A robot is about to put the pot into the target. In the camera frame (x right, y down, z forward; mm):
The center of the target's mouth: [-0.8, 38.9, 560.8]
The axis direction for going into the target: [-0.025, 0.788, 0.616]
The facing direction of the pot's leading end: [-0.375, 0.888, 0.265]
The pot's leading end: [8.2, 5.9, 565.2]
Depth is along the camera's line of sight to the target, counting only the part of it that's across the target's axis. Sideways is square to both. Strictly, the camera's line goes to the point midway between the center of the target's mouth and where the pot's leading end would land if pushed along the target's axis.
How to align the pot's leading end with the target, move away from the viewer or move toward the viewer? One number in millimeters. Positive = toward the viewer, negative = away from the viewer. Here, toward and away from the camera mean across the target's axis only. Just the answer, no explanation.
24.0
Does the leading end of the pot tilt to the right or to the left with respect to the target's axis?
left
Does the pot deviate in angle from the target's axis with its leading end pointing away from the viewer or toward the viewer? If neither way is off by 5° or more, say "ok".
toward
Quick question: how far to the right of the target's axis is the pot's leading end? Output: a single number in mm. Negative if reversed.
7.6
